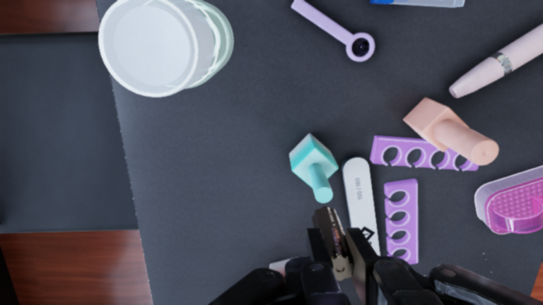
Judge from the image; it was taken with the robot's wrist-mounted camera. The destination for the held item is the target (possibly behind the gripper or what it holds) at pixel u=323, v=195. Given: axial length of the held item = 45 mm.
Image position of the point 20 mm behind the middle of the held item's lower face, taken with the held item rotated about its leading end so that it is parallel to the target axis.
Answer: (331, 238)
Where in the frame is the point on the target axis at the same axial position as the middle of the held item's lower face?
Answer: (330, 215)
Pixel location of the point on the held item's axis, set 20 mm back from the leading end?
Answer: (330, 237)
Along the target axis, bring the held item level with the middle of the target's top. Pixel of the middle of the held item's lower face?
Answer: (318, 197)
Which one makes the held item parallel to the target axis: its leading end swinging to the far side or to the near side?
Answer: Near side
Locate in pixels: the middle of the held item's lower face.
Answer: (325, 217)
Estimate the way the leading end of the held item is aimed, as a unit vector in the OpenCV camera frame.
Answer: [0.00, -0.33, 0.94]
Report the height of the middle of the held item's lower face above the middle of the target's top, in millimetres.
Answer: 25.0 mm
